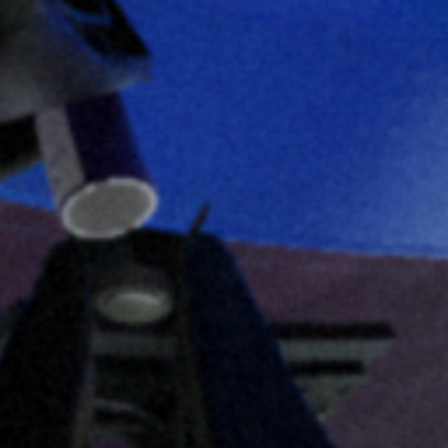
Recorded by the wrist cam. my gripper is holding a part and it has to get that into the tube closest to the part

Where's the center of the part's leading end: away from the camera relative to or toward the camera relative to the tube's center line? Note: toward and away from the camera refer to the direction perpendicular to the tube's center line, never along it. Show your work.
Leading end at (134, 284), tube at (109, 208)
Gap along the axis ≈ 13.2 mm
Pushed straight in, it lands at (109, 201)
Its miss has a component of 6.8 px toward the camera
Scale that way ≈ 4.53 px/mm
Offset = 6.8 / 4.53 = 1.5 mm
So: Toward
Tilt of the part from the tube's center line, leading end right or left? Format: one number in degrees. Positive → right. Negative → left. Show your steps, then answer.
Leading end at (134, 284)
10 mm back along its center line: (133, 354)
If it were straight, that would be at (156, 354)
The difference has a component of 22.6 px left
At about 9.33 px/mm, that's 22.6 / 9.33 = 2.4 mm
Its rear end leans asin(2.4 / 10) = 14° that way, so its leading end points right
So: 14
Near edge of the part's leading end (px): (128, 263)
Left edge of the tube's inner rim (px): (67, 219)
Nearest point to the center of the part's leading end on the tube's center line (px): (134, 291)
